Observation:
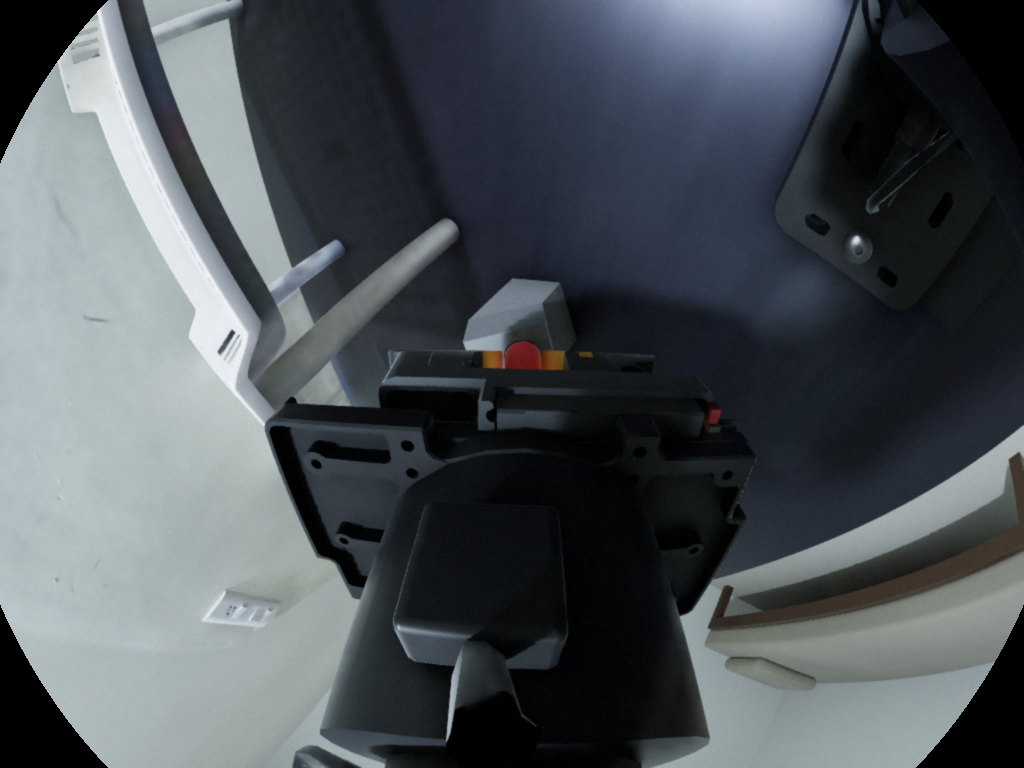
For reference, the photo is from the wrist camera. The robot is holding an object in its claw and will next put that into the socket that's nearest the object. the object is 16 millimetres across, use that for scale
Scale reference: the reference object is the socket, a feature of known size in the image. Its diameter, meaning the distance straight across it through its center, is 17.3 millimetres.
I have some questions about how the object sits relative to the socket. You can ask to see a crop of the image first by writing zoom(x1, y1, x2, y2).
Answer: zoom(480, 300, 580, 400)
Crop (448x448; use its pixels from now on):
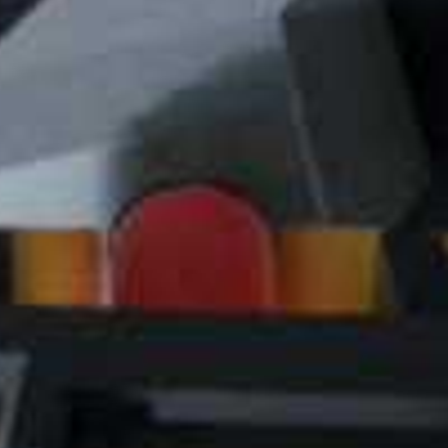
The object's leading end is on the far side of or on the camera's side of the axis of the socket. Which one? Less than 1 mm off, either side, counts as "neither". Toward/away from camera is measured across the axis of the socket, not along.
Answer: camera's side
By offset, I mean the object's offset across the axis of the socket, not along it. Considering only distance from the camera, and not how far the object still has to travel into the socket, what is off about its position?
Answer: It is too close to the camera
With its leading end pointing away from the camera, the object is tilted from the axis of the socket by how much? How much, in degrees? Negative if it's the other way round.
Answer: 0
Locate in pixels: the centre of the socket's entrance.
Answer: (189, 252)
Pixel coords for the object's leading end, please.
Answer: (192, 253)
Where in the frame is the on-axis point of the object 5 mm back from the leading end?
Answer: (192, 280)
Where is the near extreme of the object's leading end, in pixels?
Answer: (191, 181)
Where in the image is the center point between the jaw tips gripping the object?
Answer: (192, 303)
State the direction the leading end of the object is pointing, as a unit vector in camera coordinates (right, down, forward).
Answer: [0.03, -0.57, 0.82]
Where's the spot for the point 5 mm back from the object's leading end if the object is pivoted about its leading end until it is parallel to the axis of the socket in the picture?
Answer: (192, 280)
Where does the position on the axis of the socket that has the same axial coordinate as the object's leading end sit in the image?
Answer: (190, 308)
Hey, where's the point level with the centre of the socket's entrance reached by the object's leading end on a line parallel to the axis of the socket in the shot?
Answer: (191, 199)
